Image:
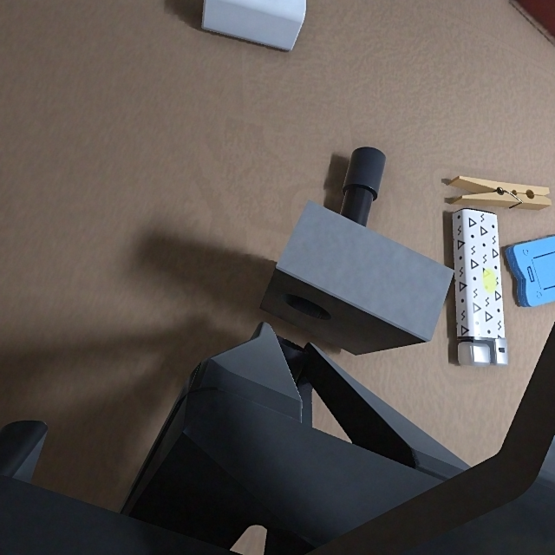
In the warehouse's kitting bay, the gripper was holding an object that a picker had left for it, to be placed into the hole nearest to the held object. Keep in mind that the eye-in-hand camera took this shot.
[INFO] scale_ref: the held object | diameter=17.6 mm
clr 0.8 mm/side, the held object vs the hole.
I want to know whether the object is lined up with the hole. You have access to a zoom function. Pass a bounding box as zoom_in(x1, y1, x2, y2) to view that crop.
zoom_in(240, 270, 360, 390)
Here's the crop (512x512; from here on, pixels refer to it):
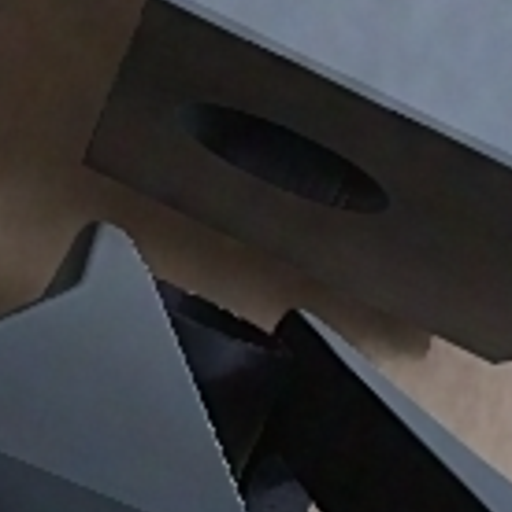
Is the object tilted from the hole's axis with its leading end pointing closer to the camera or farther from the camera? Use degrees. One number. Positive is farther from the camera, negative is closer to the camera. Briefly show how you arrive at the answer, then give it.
If it were straight, the object would be seen about 82° from end-on
It's seen about 97° from end-on
Its rear end leans 97 - 82 = 15° farther from the camera, so its leading end points closer to the camera
Final answer: -15
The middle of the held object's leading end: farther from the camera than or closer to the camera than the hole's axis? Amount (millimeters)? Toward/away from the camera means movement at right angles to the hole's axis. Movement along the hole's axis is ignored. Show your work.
Leading end at [202, 310], hole at [280, 159]
Gap along the axis ≈ 12.7 mm
Pushed straight in, it lands at [261, 181]
Its miss has a component of 27.7 px farther from the camera
Scale that way ≈ 2.81 px/mm
Offset = 27.7 / 2.81 = 9.9 mm
Final answer: 9.9 mm farther
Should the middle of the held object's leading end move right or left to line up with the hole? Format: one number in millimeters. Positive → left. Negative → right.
-0.7
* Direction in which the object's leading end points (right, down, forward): [0.42, -0.91, 0.02]
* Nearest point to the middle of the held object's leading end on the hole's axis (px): [217, 298]
